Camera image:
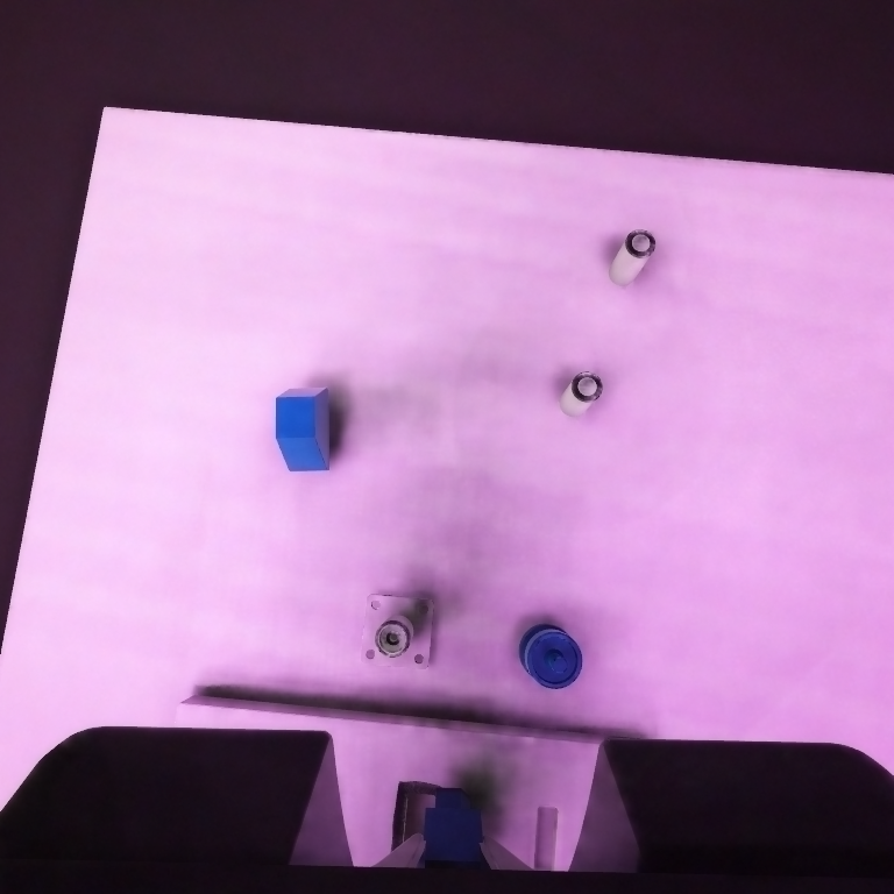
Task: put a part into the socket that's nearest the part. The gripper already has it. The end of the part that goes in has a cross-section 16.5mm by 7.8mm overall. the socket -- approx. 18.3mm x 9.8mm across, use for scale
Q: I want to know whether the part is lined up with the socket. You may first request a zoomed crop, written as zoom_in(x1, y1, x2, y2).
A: zoom_in(370, 694, 570, 894)
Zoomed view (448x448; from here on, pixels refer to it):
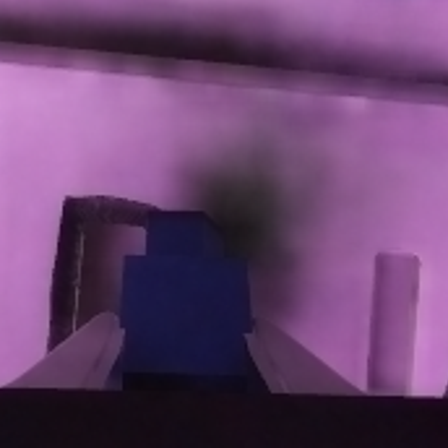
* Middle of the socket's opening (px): (120, 316)
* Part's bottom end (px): (183, 286)
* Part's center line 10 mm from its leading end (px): (183, 353)
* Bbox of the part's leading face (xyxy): [143, 209, 222, 361]
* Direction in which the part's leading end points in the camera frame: [0.01, -0.10, 0.99]
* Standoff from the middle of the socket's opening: 4 mm
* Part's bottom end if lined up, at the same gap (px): (118, 332)
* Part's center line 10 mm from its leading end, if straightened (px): (184, 326)
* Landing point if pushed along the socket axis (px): (183, 271)
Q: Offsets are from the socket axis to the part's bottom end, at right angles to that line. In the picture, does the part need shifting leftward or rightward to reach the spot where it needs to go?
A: It needs shifting leftward.
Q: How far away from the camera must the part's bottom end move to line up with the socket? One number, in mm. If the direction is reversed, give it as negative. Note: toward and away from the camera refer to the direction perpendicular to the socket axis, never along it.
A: 5
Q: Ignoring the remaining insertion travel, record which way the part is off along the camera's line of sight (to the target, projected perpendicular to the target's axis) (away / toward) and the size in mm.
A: Toward, 5 mm
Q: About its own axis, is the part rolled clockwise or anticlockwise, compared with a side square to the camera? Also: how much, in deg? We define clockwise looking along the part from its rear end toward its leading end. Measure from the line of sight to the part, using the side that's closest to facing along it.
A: 1 degree clockwise
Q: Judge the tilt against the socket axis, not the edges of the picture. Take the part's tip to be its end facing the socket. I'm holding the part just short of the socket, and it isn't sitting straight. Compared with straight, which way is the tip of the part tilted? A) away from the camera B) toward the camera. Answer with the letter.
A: B
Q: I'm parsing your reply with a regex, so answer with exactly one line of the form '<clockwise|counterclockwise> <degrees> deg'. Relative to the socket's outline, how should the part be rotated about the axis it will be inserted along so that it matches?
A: clockwise 4 deg
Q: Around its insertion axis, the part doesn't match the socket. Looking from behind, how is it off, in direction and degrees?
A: Counter-clockwise by 4°
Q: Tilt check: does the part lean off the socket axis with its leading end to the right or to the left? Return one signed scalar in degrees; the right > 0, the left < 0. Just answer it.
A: 0
